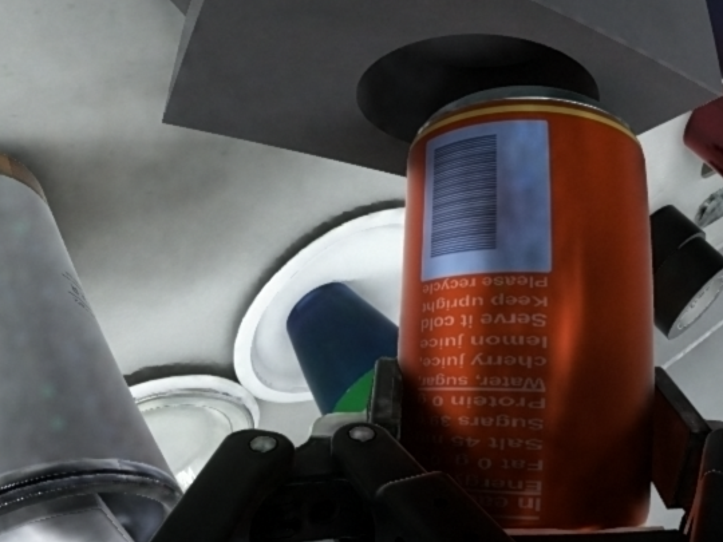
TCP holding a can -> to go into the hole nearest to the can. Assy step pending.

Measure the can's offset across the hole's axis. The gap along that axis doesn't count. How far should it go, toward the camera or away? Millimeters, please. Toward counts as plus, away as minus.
+6.8 mm

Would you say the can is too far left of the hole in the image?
No

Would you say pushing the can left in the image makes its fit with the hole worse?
No

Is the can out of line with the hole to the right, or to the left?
right
